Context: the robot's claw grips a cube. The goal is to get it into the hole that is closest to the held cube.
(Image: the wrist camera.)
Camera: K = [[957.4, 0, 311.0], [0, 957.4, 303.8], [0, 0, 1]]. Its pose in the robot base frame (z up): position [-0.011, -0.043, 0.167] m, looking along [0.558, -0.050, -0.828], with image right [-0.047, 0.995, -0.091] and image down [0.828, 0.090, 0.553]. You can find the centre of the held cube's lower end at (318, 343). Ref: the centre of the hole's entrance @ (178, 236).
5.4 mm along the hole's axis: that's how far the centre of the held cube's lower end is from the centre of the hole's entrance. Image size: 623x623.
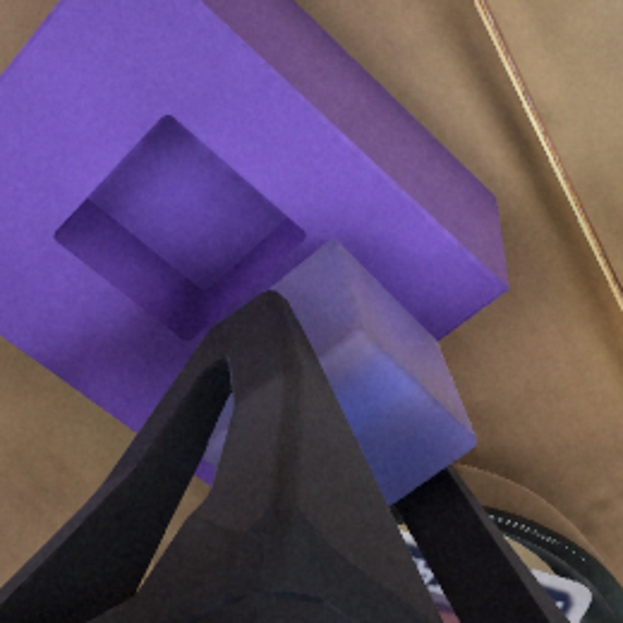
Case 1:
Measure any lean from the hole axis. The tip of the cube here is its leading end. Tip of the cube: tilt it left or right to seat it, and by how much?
Right by 11°
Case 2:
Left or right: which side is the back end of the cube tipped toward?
Right
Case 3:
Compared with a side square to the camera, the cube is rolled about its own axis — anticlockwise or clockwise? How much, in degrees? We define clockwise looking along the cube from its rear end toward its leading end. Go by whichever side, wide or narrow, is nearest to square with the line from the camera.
30 degrees anticlockwise
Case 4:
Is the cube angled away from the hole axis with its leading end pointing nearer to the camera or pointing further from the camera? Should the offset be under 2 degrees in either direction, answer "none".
Further
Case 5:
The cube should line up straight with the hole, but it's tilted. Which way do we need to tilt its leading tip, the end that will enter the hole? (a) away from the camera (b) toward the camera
b
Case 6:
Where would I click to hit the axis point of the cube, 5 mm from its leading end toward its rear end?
(322, 360)
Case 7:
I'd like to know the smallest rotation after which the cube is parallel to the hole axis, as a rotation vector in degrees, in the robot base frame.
[12, 3, 0]
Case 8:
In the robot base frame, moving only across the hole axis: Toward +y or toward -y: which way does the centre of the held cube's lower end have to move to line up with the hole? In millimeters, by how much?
24.2 mm -y
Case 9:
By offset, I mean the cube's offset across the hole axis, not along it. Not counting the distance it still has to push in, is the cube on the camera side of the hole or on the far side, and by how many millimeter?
On the far side, 9.7 mm.
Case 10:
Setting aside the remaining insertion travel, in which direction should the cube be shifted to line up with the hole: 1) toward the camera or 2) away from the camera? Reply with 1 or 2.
1
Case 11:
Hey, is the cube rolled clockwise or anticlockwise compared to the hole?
Clockwise
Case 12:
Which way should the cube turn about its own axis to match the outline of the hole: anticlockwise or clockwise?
Anticlockwise
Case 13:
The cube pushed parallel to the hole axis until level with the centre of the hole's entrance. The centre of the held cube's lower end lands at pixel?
(321, 325)
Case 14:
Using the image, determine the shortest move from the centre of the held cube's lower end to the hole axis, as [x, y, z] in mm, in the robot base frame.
[-15.0, -24.2, 0.0]
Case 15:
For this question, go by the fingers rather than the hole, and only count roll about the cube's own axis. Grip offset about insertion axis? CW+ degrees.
+2°
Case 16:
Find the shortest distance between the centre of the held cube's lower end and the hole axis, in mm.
28.5
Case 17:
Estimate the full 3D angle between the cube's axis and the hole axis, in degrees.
12
